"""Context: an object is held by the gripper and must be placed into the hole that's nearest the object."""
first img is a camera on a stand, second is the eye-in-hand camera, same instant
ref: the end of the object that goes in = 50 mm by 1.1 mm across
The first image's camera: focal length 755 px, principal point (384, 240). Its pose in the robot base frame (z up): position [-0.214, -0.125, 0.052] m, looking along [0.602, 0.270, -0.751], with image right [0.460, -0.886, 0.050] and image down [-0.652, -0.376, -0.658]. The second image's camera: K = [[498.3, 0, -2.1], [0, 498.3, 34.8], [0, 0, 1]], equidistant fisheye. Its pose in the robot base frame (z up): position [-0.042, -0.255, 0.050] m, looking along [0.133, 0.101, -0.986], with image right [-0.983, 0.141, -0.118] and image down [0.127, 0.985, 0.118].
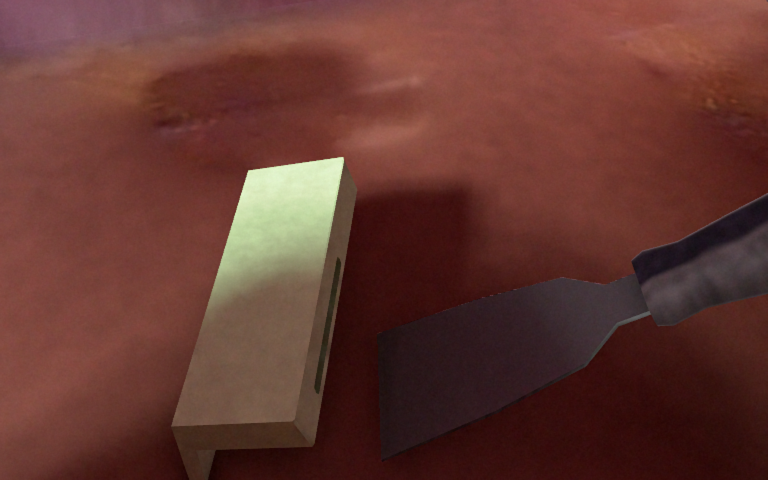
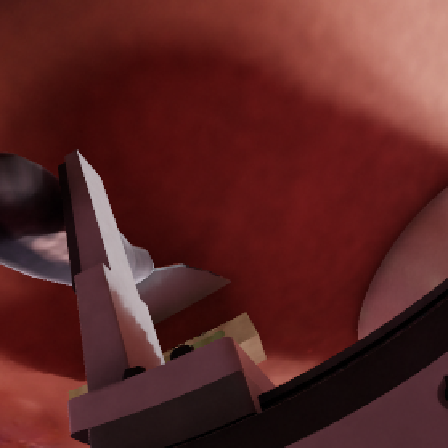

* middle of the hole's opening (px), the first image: (328, 321)
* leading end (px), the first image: (379, 393)
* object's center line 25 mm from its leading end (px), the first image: (445, 368)
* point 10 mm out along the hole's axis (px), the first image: (356, 319)
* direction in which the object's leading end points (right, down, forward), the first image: [-0.85, 0.39, 0.36]
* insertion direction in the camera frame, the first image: [-0.96, 0.10, 0.28]
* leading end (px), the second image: (191, 303)
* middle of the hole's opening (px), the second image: (179, 354)
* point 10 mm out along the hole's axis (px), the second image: (175, 347)
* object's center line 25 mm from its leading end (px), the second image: (177, 297)
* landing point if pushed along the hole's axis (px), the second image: (197, 314)
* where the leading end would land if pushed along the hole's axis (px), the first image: (339, 395)

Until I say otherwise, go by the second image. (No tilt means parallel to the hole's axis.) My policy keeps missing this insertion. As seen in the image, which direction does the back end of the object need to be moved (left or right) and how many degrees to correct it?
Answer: Right, 8 degrees

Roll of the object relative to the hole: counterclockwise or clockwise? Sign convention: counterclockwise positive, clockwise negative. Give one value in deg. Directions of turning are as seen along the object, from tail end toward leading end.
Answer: -1

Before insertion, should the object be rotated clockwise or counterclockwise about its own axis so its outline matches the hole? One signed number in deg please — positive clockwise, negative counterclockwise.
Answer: -1

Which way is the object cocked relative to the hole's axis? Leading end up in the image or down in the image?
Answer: up

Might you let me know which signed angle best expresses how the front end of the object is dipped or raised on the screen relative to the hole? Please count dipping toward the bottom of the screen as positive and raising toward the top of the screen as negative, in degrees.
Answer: -17°

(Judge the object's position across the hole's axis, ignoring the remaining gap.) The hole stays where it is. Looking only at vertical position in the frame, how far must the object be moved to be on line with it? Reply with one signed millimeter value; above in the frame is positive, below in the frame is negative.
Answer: -21 mm

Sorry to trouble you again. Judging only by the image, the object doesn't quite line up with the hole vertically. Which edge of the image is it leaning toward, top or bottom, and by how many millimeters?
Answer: Top, 21 mm

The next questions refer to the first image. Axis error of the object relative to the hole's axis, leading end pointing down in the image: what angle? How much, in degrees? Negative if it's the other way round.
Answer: 16

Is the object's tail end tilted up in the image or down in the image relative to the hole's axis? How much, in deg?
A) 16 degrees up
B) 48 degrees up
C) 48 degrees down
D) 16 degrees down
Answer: A
